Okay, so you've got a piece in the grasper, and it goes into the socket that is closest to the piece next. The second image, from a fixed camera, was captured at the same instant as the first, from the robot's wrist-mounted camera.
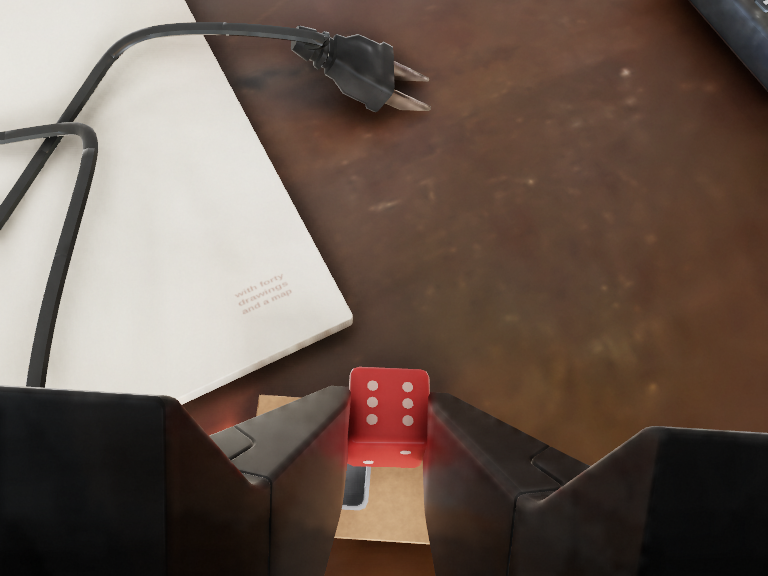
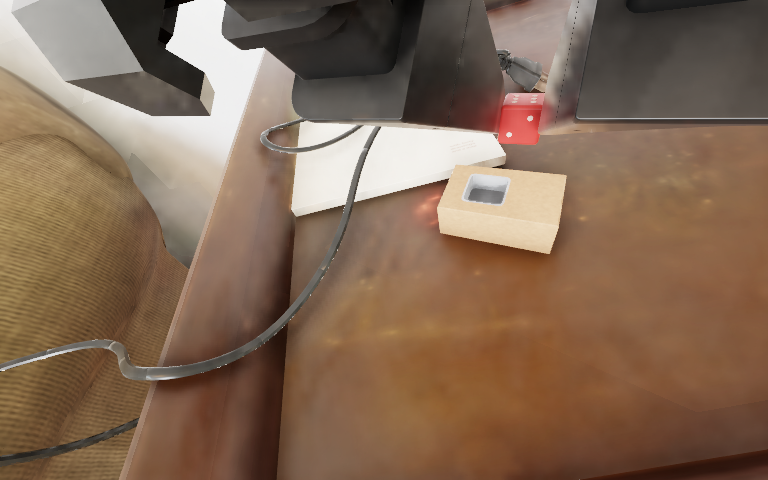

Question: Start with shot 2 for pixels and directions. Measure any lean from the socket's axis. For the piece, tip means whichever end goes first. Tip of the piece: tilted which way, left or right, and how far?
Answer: 2° to the left
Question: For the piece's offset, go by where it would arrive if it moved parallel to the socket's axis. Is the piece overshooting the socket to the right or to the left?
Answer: right
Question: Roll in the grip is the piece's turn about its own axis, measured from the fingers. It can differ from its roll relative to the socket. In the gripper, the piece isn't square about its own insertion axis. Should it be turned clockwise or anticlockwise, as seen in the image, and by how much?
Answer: clockwise, 2°
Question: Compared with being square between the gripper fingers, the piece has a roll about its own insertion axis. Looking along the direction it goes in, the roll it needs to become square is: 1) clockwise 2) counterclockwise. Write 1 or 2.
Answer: 1
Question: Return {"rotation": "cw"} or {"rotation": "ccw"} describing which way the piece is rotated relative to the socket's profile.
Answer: {"rotation": "ccw"}
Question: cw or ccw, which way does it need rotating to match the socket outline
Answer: cw
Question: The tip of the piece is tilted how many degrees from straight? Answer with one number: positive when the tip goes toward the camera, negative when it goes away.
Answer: +11°
